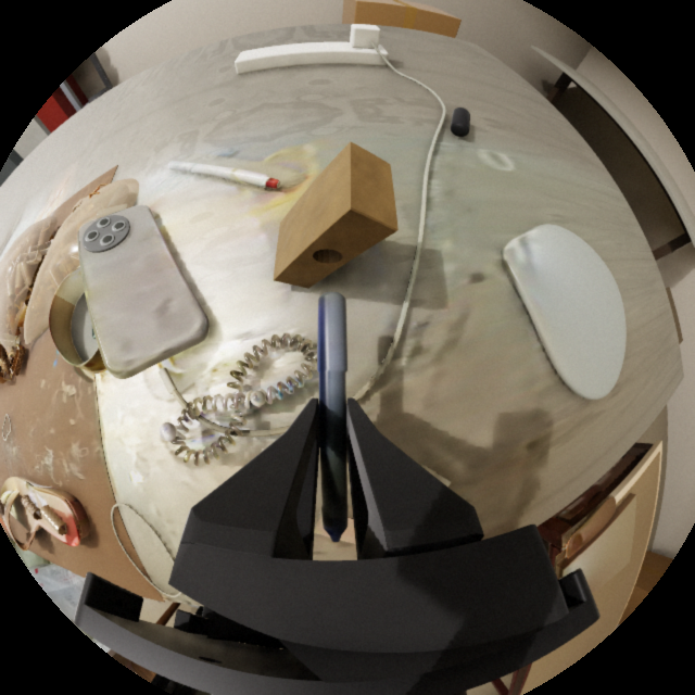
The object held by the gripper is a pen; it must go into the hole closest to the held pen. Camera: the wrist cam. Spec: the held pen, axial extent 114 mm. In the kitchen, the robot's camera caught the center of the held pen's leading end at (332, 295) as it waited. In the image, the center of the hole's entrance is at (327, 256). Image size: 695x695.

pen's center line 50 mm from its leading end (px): (332, 406)
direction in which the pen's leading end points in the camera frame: [-0.01, -0.98, 0.17]
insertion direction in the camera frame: [0.00, -0.98, 0.17]

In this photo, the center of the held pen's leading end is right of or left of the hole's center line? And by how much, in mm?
right, 2.8 mm

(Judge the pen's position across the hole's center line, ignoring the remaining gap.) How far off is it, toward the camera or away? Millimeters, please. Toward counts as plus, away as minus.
+6.2 mm
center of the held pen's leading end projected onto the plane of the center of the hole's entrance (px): (333, 250)

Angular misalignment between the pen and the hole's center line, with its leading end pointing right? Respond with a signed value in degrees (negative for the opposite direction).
-1
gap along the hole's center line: 23.8 mm
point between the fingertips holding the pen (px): (332, 408)
